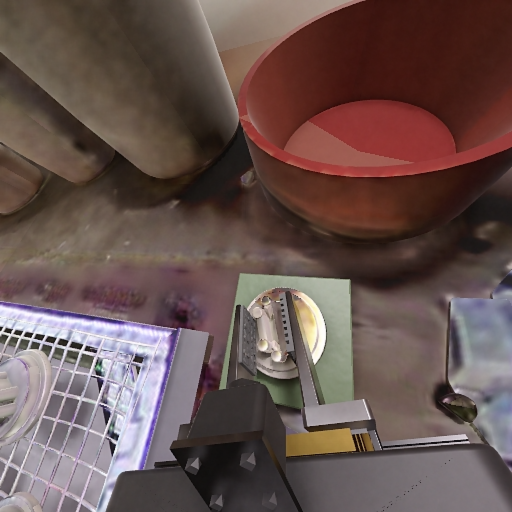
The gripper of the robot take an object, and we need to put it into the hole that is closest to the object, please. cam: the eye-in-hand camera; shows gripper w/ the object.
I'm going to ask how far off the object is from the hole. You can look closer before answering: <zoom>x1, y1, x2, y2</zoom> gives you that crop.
<zoom>200, 270, 350, 420</zoom>
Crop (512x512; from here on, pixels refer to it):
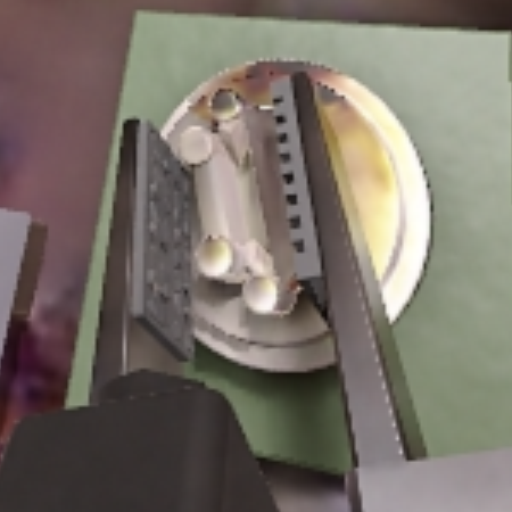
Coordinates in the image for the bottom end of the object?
(279,204)
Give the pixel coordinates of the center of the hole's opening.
(286,205)
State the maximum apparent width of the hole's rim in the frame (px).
300 px
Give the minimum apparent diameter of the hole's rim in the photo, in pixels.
279 px
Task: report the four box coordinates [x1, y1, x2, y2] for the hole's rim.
[152, 68, 433, 366]
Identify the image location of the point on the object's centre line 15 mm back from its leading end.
(263,196)
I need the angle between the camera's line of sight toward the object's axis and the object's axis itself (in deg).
14 degrees
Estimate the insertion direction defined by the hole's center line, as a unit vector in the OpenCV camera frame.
[0.25, 0.40, 0.88]
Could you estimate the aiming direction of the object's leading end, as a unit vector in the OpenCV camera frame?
[0.34, 0.41, 0.85]
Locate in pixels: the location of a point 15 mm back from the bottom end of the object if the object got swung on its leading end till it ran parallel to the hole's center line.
(269,197)
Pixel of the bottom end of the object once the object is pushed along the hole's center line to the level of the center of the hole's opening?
(287,209)
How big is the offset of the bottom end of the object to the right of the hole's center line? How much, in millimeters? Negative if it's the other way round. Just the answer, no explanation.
0
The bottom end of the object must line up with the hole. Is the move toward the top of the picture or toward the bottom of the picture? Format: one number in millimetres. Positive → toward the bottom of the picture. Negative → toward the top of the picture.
-1
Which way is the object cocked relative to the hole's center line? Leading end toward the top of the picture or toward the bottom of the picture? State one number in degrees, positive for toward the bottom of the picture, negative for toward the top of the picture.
1
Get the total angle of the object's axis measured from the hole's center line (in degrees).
5 degrees
